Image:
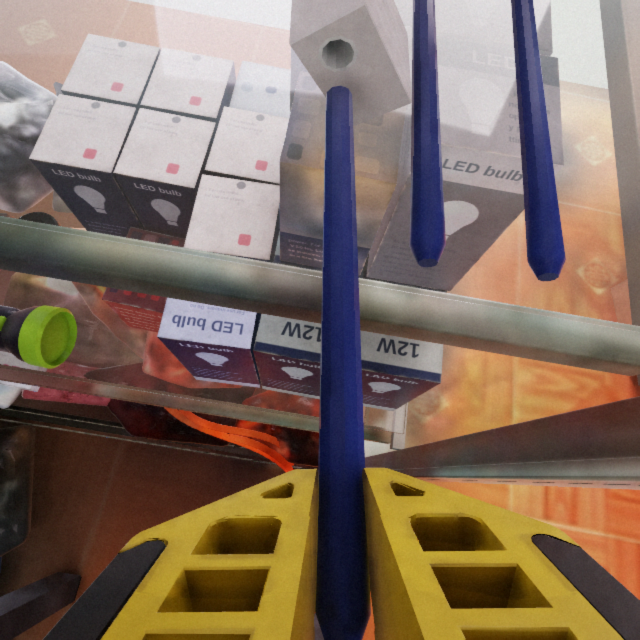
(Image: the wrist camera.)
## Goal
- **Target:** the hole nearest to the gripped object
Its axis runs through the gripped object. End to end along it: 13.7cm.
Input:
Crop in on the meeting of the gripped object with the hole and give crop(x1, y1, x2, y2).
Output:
crop(240, 0, 430, 190)
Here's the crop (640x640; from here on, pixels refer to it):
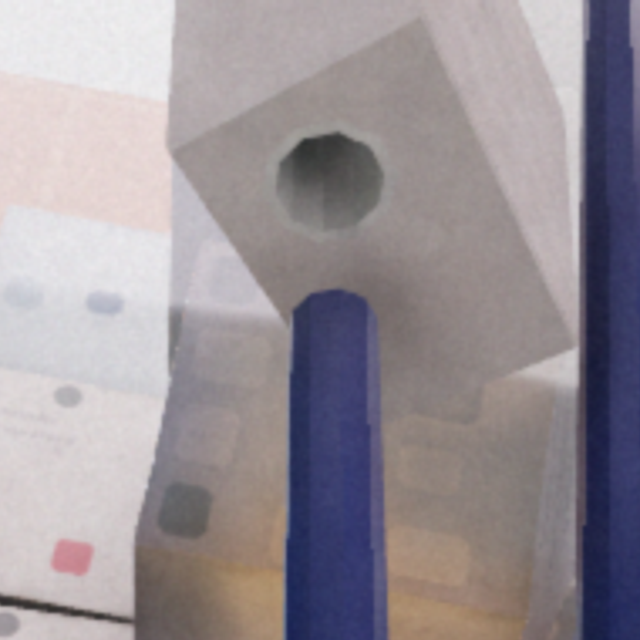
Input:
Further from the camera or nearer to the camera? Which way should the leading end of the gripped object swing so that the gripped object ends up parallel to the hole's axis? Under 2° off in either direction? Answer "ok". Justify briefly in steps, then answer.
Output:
Leading end at x=333, y=326
20 mm back along its center line: x=334, y=506
If it were straight, that would be at x=331, y=509
The difference has a component of 3.1 px nearer to the camera
At about 8.37 px/mm, that's 3.1 / 8.37 = 0.4 mm
Its back end leans asin(0.4 / 20) = 1° that way, so its leading end points further from the camera
=> ok
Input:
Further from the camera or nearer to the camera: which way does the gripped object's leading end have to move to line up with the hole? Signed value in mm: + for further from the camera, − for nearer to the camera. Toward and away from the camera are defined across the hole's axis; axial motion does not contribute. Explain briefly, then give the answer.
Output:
Leading end at x=333, y=326, hole at x=329, y=183
Gap along the axis ≈ 9.5 mm
Pushed straight in, it lands at x=333, y=245
Its miss has a component of 61.6 px further from the camera
Scale that way ≈ 10.01 px/mm
Offset = 61.6 / 10.01 = 6.2 mm
=> -6.2
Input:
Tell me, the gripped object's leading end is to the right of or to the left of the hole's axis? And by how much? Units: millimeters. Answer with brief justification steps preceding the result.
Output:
Leading end at x=333, y=326, hole at x=329, y=183
Gap along the axis ≈ 9.5 mm
Pushed straight in, it lands at x=333, y=245
Its miss has a component of 4.9 px to the right
Scale that way ≈ 11.28 px/mm
Offset = 4.9 / 11.28 = 0.4 mm
=> 0.4 mm right
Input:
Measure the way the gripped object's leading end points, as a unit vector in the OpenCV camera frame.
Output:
[0.01, -0.94, 0.35]
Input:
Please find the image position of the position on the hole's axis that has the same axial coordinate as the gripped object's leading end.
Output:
x=328, y=266
